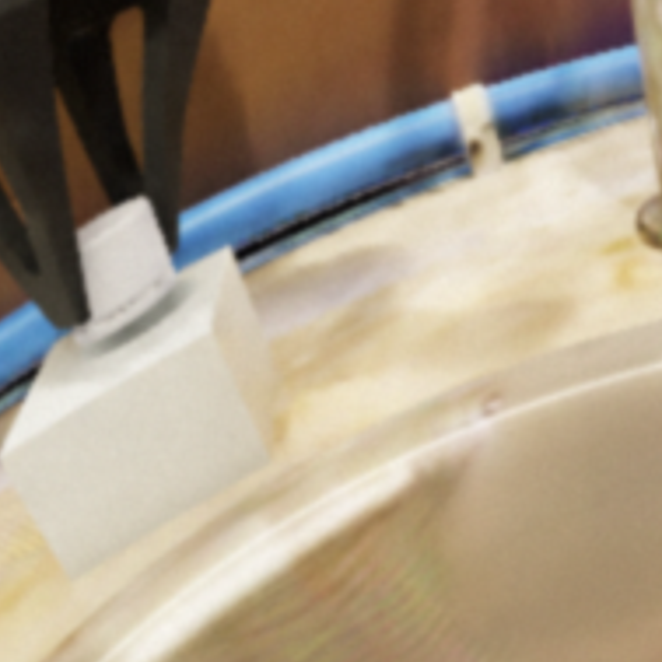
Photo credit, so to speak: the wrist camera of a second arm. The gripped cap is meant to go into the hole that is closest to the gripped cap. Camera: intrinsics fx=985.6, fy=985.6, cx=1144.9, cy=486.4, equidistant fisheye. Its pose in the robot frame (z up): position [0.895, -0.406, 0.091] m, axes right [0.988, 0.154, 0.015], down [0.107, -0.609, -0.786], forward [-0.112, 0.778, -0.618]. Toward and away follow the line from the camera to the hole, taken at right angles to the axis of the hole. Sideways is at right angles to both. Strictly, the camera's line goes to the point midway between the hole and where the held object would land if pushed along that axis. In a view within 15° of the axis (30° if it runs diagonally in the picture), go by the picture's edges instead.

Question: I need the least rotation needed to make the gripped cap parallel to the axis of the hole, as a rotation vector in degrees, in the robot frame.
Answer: [-1, 0, 0]
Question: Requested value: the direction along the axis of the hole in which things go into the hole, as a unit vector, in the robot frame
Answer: [0.00, 0.00, -1.00]
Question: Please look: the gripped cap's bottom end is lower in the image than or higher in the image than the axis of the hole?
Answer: lower
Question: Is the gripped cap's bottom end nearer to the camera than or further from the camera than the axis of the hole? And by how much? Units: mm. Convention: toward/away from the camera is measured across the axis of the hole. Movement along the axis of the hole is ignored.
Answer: Can't tell exactly from this view: probably between 8 mm nearer and 8 mm further. I'd look again from closer, or from another side.
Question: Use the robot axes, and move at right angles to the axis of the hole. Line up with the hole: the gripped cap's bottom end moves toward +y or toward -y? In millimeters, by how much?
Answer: 0 mm
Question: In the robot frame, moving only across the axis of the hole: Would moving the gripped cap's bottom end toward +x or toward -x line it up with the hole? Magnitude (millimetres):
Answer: Unclear from this view: somewhere between 0 mm and 10 mm +x. A closer look or another angle would help.
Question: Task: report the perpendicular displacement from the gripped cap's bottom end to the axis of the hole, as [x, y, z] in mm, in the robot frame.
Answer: [4.6, 0.4, 0.0]
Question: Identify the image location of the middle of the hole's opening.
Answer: (138, 317)
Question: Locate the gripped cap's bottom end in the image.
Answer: (126, 309)
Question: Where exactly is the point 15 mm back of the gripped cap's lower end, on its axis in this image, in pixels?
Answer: (103, 252)
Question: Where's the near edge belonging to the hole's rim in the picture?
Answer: (145, 332)
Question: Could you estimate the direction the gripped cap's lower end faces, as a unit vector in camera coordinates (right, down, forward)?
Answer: [-0.01, 0.78, 0.63]
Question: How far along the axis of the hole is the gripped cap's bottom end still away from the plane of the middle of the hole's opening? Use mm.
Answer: 2 mm
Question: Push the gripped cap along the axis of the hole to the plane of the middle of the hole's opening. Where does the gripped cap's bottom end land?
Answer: (130, 318)
